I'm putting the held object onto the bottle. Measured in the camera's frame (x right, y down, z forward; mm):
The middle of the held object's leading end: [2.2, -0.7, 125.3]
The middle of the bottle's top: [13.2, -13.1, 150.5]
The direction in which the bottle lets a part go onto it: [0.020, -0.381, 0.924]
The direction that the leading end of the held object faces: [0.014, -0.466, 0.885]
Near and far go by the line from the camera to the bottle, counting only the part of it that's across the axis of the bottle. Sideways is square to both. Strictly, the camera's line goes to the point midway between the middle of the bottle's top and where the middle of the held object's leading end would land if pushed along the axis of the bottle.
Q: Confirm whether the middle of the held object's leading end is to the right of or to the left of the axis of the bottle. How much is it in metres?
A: left, 0.0106 m

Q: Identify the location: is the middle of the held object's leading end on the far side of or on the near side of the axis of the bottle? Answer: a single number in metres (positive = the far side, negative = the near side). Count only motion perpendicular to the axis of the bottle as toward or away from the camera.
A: 0.0007

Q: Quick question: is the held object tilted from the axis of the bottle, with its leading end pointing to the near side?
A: yes
